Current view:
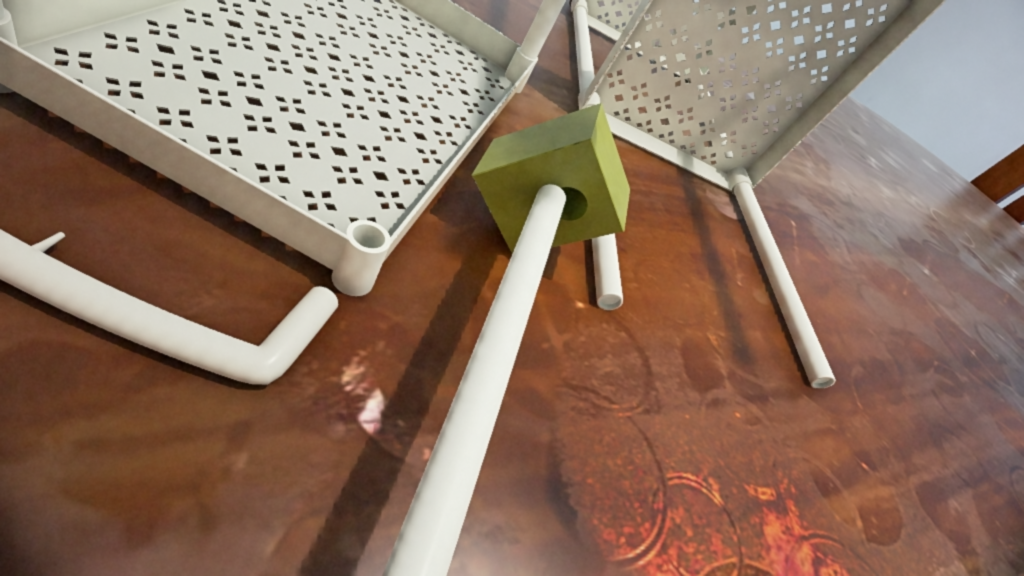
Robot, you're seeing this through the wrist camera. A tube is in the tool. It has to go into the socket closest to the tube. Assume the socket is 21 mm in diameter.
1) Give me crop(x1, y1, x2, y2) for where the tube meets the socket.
crop(500, 150, 620, 270)
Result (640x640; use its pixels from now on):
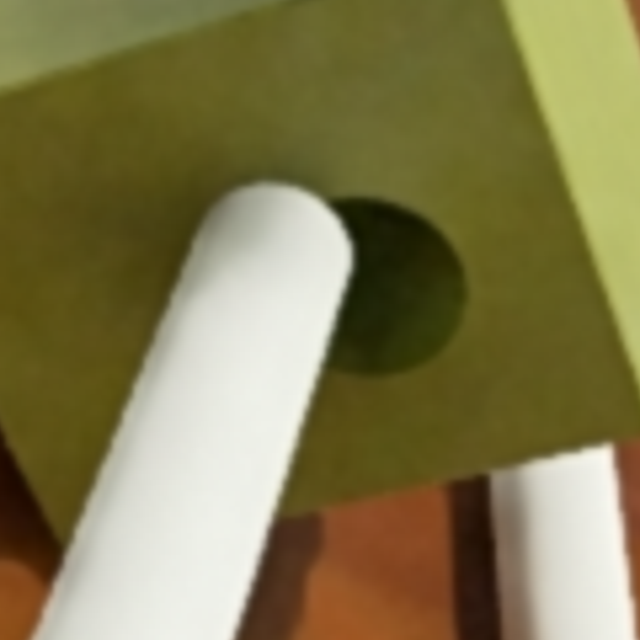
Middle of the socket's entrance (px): (364, 289)
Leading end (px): (274, 252)
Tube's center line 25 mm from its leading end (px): (226, 384)
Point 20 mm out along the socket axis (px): (332, 396)
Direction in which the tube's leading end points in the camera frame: [0.24, -0.63, 0.74]
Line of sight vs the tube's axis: 31°
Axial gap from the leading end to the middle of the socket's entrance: 2.2 mm
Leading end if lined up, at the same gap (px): (360, 300)
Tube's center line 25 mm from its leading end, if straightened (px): (226, 387)
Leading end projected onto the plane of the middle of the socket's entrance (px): (277, 241)

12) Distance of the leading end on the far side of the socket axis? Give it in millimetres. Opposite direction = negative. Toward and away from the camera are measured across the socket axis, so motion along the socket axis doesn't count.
-2.3

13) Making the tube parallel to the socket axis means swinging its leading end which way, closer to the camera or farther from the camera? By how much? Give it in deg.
1° closer
